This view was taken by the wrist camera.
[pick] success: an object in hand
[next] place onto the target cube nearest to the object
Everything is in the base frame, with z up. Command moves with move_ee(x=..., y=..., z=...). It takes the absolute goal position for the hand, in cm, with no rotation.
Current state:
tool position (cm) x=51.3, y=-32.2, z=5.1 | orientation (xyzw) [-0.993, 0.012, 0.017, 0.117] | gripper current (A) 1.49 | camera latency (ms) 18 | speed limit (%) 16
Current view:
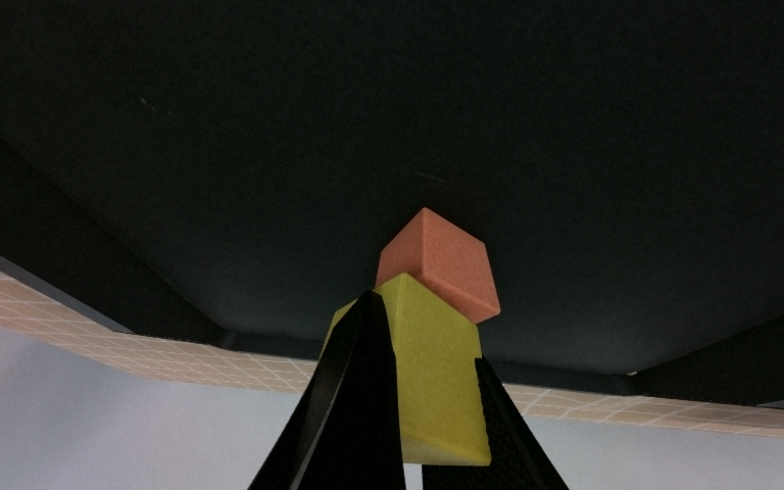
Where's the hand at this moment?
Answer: x=51.3, y=-32.2, z=5.1

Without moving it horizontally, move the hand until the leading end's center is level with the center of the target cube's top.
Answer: move_ee(x=51.3, y=-32.2, z=4.6)

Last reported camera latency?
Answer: 18 ms
